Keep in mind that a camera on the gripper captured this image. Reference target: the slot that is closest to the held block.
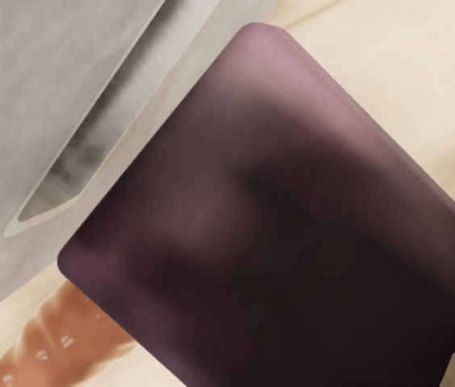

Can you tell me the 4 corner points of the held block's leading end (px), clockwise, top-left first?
(245, 13), (278, 22), (107, 225), (45, 262)
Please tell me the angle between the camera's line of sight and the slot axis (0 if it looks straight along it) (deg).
72
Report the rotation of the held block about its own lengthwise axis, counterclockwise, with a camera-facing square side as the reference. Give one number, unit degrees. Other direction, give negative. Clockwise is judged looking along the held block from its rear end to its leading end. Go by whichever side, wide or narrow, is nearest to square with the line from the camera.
28
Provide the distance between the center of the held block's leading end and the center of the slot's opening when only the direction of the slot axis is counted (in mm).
11.5
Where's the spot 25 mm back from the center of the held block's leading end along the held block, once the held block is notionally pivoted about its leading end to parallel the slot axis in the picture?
(262, 225)
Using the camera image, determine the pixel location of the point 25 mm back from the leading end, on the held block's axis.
(255, 233)
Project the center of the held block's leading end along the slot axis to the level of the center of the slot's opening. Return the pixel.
(112, 104)
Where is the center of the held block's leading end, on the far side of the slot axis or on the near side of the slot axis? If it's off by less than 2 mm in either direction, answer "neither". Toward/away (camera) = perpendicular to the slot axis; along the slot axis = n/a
Near side
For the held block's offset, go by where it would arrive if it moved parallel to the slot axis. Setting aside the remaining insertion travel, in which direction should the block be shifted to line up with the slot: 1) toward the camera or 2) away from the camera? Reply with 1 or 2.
2
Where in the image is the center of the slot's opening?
(129, 93)
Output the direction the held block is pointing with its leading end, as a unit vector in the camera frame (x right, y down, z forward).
[-0.71, -0.70, -0.08]
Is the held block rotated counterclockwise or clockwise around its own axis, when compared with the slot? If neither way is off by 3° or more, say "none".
Counterclockwise
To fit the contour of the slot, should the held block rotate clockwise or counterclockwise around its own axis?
Clockwise
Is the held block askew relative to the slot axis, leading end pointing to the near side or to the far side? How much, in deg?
1° to the far side
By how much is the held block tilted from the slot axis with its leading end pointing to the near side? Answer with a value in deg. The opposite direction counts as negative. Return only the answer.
-1
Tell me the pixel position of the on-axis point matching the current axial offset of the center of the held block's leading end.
(176, 131)
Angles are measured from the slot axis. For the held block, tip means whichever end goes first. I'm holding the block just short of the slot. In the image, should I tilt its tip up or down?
Down
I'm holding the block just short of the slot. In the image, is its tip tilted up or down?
Up
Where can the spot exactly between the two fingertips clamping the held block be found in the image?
(403, 360)
